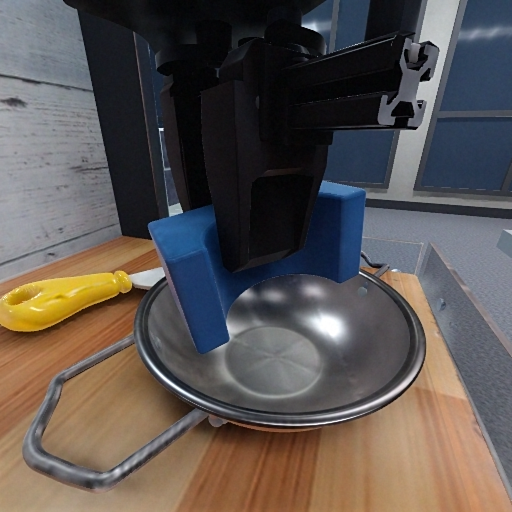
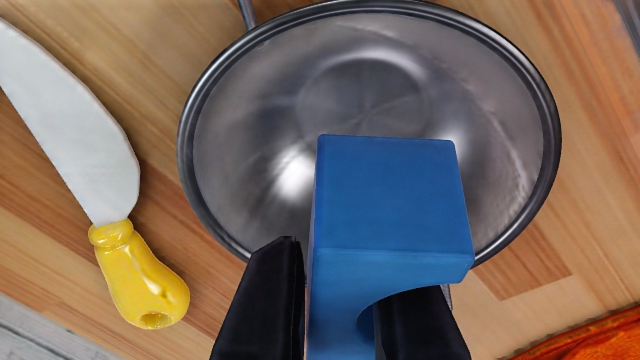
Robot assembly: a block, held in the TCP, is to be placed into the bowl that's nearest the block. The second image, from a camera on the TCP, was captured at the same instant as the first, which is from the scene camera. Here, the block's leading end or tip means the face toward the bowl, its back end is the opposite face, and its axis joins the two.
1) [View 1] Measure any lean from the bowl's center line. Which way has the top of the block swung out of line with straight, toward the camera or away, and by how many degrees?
Toward the camera, 6.7°
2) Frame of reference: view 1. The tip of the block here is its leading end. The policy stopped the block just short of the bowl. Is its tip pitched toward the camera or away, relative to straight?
Its tip is pitched away from the camera.
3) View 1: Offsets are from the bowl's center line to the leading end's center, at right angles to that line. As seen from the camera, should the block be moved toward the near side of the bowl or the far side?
far
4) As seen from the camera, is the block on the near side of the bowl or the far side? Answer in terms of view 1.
near
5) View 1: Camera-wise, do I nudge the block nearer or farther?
farther
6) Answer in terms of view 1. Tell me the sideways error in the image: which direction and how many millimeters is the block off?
Left, 3.6 mm
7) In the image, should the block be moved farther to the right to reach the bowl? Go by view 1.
Yes
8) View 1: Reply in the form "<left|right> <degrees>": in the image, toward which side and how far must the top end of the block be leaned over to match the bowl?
right 8.1
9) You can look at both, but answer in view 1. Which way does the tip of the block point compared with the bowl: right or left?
Right
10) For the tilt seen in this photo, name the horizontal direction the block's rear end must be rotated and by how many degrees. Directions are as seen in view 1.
Right, 8.1°
